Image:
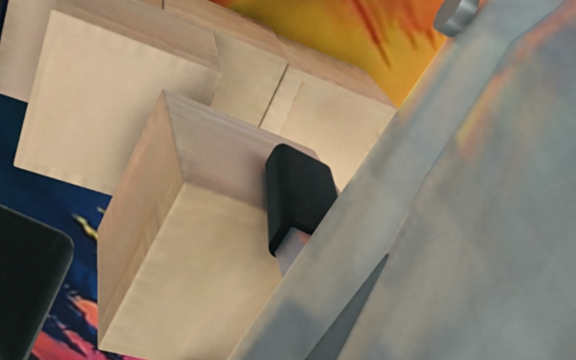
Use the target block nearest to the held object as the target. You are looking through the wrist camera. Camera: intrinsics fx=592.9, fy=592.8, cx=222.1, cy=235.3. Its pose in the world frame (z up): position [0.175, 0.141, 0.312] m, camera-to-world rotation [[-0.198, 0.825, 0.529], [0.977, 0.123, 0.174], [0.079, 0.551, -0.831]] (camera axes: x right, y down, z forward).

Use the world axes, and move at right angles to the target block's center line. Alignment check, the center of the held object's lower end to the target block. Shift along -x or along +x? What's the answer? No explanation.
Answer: -x
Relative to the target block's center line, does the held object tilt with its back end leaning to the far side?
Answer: yes
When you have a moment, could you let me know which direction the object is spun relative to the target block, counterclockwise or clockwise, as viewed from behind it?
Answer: Clockwise
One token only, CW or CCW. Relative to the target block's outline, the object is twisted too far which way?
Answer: CW
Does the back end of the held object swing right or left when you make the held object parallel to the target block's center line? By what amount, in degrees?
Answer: left, 5 degrees
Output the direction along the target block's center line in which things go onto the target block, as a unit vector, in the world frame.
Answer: [0.00, 0.00, -1.00]
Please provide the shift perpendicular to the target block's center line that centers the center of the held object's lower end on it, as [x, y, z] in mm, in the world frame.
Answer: [-5.9, 12.7, 0.0]
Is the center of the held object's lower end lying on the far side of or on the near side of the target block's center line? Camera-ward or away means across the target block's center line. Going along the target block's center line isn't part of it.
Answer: far side
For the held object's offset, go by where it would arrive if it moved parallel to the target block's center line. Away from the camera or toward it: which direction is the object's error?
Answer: Away from the camera.
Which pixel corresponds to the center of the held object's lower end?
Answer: (204, 190)
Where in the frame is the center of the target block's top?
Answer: (226, 105)
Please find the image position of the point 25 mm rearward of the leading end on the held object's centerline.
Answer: (216, 230)
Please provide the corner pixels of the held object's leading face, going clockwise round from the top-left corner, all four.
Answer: (162, 86), (315, 149), (237, 272), (96, 230)
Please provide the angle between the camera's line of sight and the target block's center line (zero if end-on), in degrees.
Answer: 22 degrees
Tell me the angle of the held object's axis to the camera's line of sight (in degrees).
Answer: 33 degrees
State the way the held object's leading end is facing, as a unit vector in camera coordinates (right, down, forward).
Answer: [-0.17, -0.58, 0.79]
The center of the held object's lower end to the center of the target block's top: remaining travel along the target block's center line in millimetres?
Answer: 71.7 mm
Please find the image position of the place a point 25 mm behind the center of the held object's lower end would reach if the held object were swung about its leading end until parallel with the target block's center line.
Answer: (208, 228)
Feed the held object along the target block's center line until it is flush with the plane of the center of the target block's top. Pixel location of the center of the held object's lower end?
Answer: (196, 113)
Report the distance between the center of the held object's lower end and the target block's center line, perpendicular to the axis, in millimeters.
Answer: 14.0 mm
